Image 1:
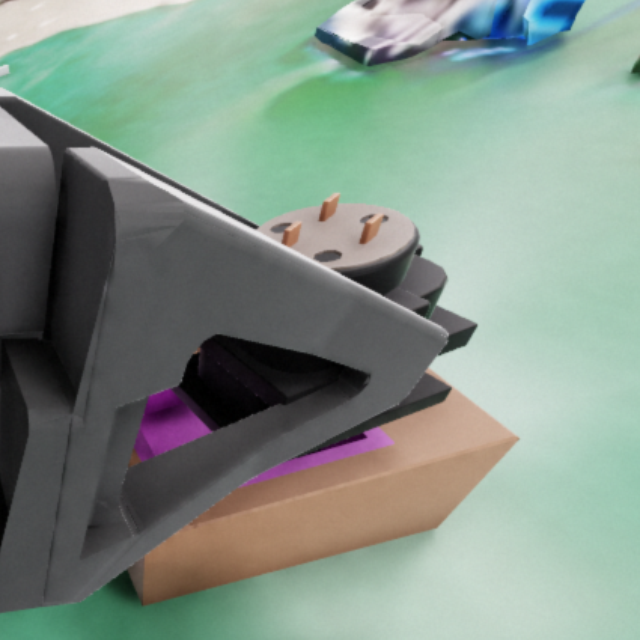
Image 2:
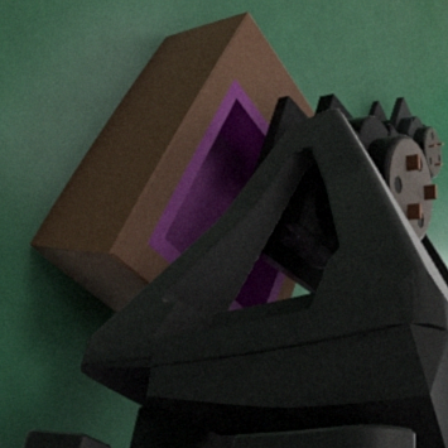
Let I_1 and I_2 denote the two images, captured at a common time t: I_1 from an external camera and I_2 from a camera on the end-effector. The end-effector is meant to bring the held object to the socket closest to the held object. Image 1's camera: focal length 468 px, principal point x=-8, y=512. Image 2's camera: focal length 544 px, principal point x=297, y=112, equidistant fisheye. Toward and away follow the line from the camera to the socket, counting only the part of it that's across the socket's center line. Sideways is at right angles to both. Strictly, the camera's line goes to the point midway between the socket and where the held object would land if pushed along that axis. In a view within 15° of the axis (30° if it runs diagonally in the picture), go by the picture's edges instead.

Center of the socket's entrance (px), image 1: x=227, y=409
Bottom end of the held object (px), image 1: x=284, y=388
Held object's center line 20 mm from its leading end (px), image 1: x=305, y=312
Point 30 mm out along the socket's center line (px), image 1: x=248, y=307
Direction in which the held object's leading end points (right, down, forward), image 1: [0.24, 0.62, 0.75]
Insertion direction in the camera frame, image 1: [0.23, 0.58, 0.78]
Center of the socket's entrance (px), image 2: x=247, y=211
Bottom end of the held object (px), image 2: x=298, y=200
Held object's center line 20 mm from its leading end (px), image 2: x=359, y=195
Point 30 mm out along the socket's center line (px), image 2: x=342, y=208
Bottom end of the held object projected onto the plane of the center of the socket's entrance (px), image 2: x=271, y=201
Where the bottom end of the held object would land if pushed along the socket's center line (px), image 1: x=275, y=417

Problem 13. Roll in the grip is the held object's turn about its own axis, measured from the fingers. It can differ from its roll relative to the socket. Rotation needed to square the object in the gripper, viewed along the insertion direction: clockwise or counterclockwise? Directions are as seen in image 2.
Clockwise

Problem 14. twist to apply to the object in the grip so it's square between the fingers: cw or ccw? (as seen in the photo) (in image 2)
cw

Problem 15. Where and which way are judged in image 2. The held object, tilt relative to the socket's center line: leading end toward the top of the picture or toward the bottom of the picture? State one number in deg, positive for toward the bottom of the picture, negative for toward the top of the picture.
2

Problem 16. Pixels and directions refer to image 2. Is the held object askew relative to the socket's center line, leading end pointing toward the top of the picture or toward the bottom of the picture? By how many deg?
2 degrees down

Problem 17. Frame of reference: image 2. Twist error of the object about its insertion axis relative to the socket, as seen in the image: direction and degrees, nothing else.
counterclockwise 6°

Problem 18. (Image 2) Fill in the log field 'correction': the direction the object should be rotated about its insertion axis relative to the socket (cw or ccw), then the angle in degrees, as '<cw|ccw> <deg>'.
cw 6

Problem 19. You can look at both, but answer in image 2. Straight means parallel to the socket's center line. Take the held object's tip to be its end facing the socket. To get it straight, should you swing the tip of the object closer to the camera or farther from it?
closer

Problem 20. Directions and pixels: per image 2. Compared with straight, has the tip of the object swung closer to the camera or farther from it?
farther

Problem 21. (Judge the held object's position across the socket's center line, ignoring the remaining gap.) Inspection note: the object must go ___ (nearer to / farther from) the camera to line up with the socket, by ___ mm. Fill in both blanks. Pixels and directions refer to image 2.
Nearer to, 11.4 mm

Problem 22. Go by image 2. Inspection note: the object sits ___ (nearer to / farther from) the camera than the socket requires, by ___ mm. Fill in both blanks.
Farther from, 11.4 mm

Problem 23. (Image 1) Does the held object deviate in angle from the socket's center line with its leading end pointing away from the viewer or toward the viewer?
Toward

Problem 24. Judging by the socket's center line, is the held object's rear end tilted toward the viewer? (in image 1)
No
